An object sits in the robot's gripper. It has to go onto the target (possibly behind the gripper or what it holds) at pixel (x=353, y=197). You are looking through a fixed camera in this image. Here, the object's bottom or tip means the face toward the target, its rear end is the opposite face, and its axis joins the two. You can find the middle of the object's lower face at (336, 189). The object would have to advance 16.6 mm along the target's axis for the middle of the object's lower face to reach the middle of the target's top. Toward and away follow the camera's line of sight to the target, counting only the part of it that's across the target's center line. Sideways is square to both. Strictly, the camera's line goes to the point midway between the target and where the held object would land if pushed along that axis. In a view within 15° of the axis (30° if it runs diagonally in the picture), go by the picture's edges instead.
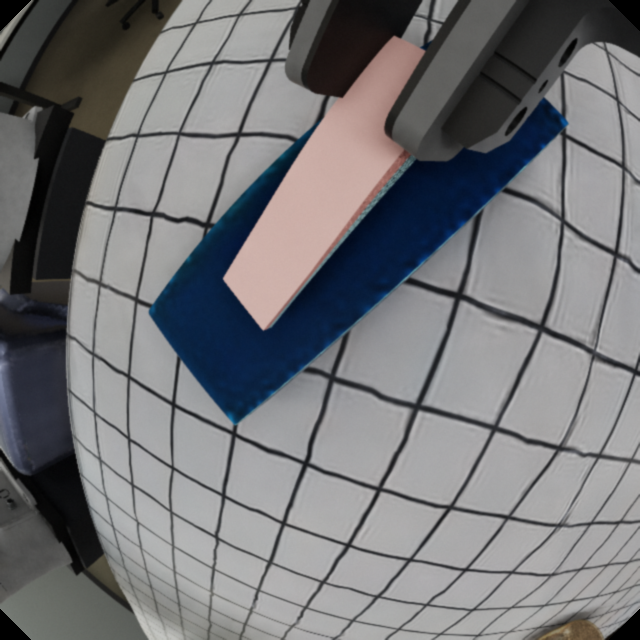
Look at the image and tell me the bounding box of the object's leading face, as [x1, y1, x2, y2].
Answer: [231, 57, 474, 326]

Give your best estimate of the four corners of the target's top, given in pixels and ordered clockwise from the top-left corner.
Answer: (145, 312), (455, 25), (572, 123), (233, 428)

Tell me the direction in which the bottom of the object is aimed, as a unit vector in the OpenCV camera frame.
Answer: [0.45, -0.19, 0.87]

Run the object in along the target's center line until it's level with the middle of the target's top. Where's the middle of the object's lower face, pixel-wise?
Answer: (345, 207)

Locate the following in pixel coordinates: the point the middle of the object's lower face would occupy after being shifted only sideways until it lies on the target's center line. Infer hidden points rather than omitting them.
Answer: (345, 176)

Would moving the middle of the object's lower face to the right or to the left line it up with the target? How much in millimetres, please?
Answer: 3 mm right

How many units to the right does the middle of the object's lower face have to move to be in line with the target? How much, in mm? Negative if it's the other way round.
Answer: +3

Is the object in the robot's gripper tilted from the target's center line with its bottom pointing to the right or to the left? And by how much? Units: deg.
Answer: 15 degrees right

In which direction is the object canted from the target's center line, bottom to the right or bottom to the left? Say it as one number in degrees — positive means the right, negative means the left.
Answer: +15

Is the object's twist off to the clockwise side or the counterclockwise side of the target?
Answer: counterclockwise

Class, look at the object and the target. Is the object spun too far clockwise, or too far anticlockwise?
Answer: anticlockwise

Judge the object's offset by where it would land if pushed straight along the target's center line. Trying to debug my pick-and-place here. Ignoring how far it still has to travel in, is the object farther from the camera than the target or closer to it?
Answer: Closer

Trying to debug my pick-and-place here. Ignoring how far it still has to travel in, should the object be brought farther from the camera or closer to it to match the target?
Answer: Farther
